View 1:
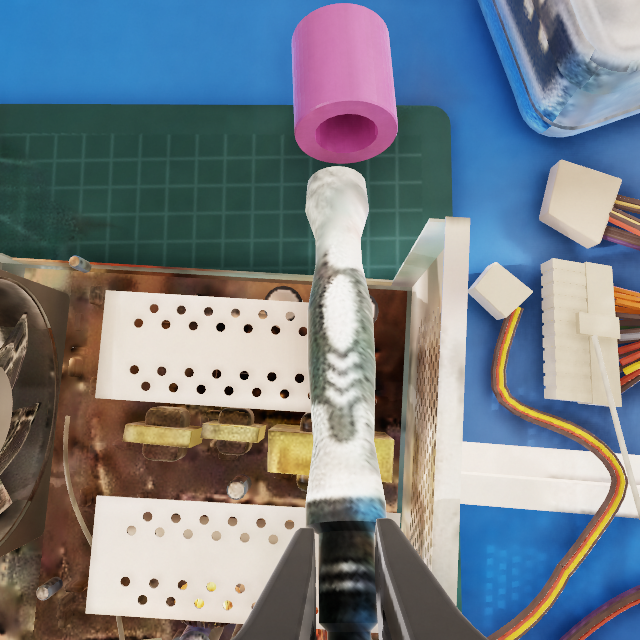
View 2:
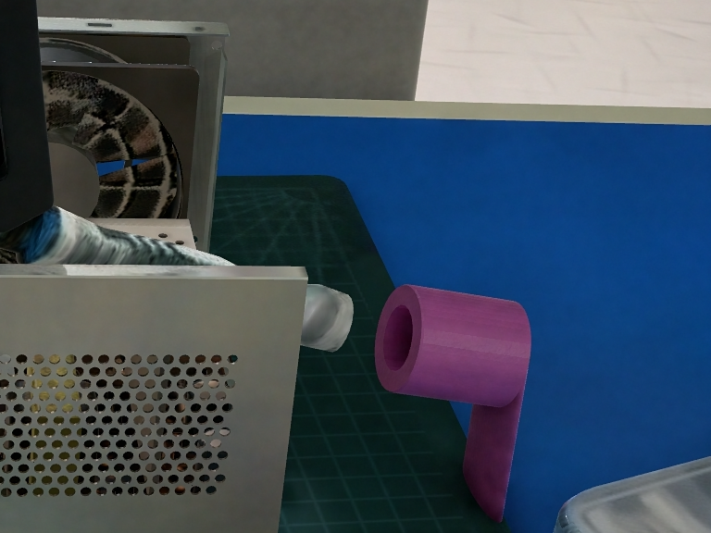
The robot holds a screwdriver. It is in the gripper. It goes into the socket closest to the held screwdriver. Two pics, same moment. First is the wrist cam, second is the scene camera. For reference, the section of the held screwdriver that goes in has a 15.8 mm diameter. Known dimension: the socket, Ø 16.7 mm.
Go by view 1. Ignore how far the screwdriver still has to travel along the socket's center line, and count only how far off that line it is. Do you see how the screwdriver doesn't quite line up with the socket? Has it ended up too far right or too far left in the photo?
It's ended up too far left.
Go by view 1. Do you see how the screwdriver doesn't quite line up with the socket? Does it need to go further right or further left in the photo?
It needs to go further right.
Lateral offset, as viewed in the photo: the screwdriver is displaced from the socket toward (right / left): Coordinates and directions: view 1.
Left
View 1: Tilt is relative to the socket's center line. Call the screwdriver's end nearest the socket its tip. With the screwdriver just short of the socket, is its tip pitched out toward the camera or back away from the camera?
Back away from the camera
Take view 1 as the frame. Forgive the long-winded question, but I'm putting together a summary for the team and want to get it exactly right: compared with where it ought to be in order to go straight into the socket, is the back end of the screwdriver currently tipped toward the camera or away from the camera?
Toward
